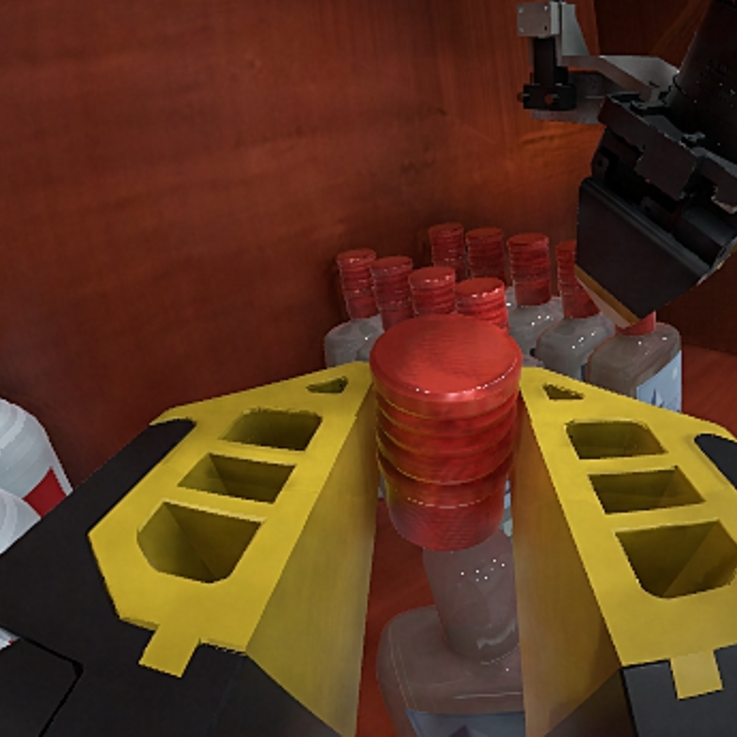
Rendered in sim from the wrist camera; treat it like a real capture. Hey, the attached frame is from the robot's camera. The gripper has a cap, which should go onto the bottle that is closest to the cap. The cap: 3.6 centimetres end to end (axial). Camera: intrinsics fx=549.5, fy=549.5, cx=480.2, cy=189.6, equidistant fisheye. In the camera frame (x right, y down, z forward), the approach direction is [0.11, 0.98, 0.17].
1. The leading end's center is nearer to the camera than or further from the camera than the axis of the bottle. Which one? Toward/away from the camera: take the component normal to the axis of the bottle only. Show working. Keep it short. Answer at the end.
Leading end at (446, 509), bottle at (466, 550)
Gap along the axis ≈ 16.8 mm
Pushed straight on, it lands at (458, 566)
Its miss has a component of 14.0 px nearer to the camera
Scale that way ≈ 3.43 px/mm
Offset = 14.0 / 3.43 = 4.1 mm
Answer: nearer

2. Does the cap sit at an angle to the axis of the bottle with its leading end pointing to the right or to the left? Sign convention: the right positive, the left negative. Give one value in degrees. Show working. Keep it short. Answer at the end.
Leading end at (446, 509)
30 mm back along its center line: (445, 384)
If it were straight, that would be at (419, 370)
The difference has a component of 23.5 px to the right
At about 6.48 px/mm, that's 23.5 / 6.48 = 3.6 mm
Its tail end leans asin(3.6 / 30) = 7° that way, so its leading end points to the left
Answer: -7

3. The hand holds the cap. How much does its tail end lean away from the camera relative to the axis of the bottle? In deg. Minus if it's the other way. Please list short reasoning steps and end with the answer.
If it were straight, the cap would be seen about 48° from end-on
It's seen about 39° from end-on
Its tail end leans 48 - 39 = 9° nearer to the camera, so its leading end points further from the camera
Answer: -9

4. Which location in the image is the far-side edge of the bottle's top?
(460, 522)

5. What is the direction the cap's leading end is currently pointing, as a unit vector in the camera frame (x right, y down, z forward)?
[-0.03, 0.95, 0.30]
